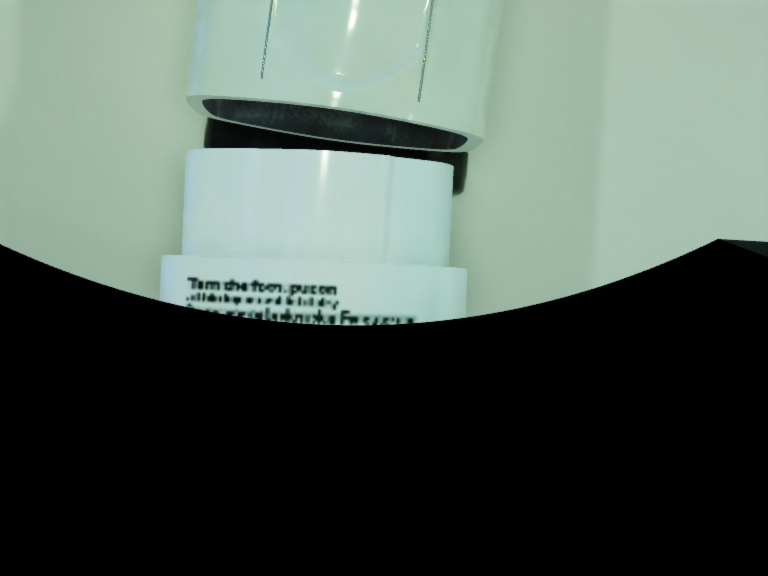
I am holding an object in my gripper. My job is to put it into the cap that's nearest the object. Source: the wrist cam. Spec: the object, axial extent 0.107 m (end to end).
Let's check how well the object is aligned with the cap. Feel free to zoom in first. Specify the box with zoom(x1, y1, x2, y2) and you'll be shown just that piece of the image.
zoom(150, 0, 610, 460)
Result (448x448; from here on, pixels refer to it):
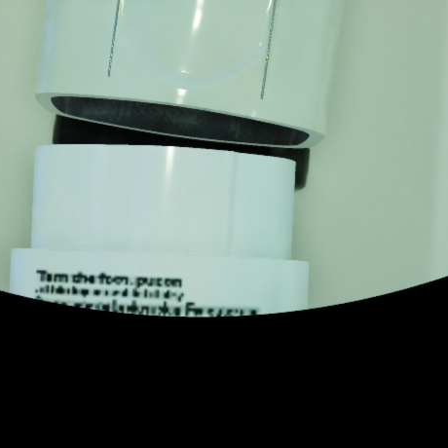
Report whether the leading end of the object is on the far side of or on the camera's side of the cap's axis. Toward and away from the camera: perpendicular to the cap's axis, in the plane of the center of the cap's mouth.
Camera's side
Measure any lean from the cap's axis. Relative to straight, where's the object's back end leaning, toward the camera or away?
It's leaning toward the camera.
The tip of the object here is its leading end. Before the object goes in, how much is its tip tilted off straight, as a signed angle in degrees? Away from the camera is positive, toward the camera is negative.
+2.1°
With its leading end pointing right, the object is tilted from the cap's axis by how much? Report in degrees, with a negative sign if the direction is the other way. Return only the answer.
-4.7
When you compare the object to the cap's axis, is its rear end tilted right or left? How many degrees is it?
4.7° right
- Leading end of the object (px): (167, 160)
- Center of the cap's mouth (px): (181, 122)
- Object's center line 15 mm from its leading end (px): (163, 255)
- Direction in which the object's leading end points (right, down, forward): [0.04, -1.00, 0.02]
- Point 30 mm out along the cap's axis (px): (158, 309)
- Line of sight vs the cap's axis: 80.4°
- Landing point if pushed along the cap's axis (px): (172, 119)
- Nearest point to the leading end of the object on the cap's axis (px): (176, 162)
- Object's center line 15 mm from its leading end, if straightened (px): (155, 254)
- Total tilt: 5.2°
